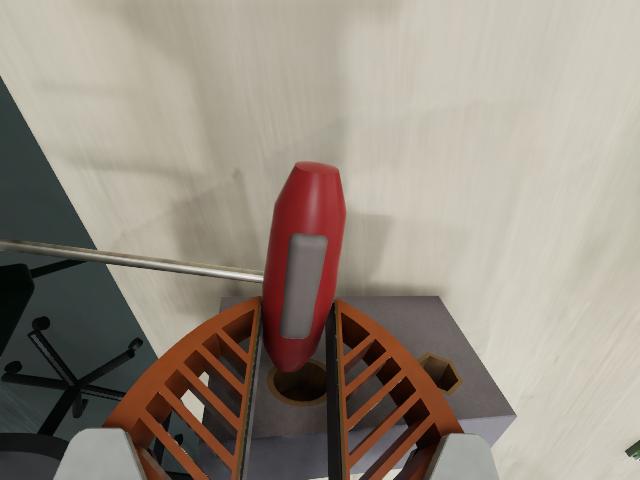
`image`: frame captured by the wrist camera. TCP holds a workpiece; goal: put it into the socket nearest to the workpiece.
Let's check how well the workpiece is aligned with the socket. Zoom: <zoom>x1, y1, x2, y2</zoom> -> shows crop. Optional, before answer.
<zoom>110, 200, 390, 480</zoom>
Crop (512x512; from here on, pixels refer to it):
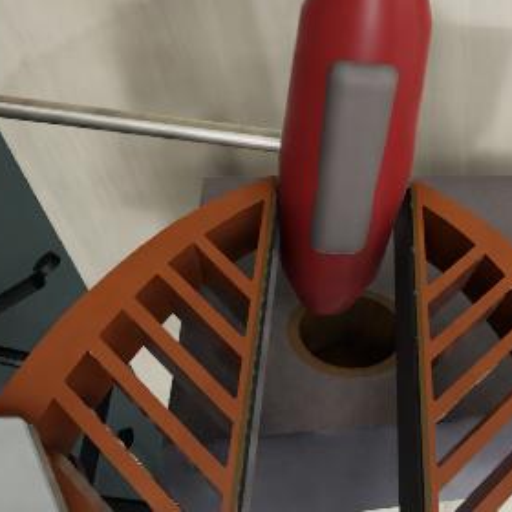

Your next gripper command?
Shift the workpiece 6.9 mm right and 1.7 mm away from the camera. Then guide it straight in.
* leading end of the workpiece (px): [325, 300]
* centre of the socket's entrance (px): [350, 329]
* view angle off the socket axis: 34.0°
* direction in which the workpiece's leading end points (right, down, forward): [-0.15, 0.83, 0.53]
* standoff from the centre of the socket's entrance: 11.9 mm
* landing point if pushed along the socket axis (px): [321, 332]
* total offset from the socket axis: 7.1 mm
